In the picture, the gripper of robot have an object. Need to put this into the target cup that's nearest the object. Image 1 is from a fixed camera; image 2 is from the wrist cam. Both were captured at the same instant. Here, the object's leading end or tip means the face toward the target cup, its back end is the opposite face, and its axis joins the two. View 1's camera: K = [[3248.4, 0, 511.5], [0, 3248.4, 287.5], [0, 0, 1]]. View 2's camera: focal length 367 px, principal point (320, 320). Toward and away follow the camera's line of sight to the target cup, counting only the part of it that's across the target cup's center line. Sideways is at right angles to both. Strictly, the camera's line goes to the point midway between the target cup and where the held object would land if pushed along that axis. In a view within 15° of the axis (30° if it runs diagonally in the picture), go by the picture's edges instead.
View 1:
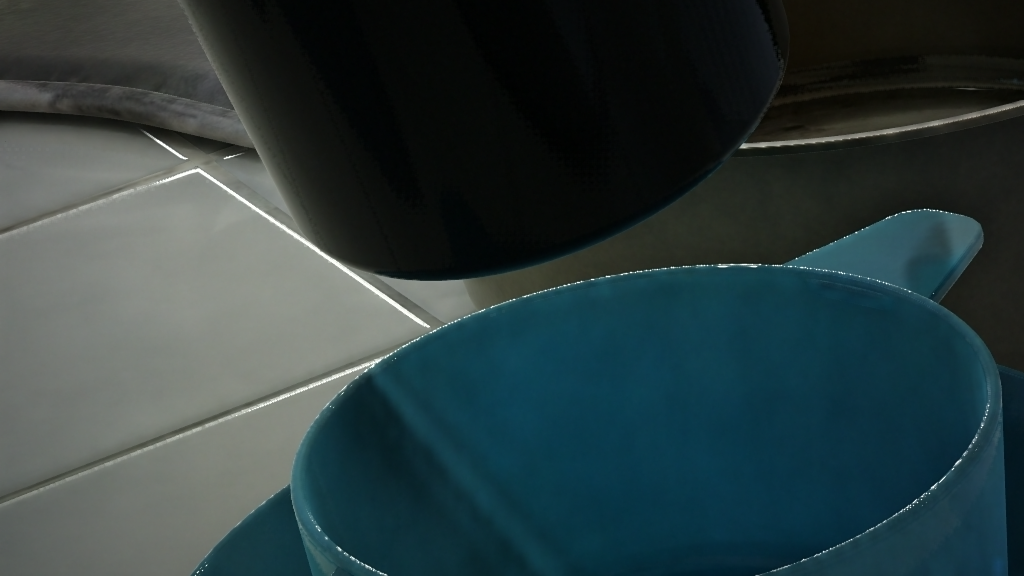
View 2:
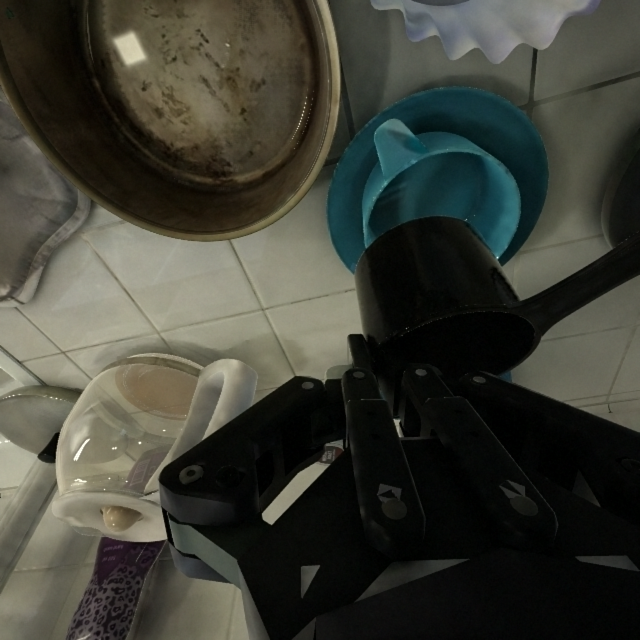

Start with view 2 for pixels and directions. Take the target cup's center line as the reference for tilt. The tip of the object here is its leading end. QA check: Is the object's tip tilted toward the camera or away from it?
The tip is tilted 14° toward the camera.

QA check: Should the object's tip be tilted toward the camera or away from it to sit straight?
The tip should be tilted 14° away from the camera.

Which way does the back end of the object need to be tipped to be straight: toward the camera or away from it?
The back end needs to be tipped toward the camera.

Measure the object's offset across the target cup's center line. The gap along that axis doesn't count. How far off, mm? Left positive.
19.7 mm

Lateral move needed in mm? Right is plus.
19.7 mm
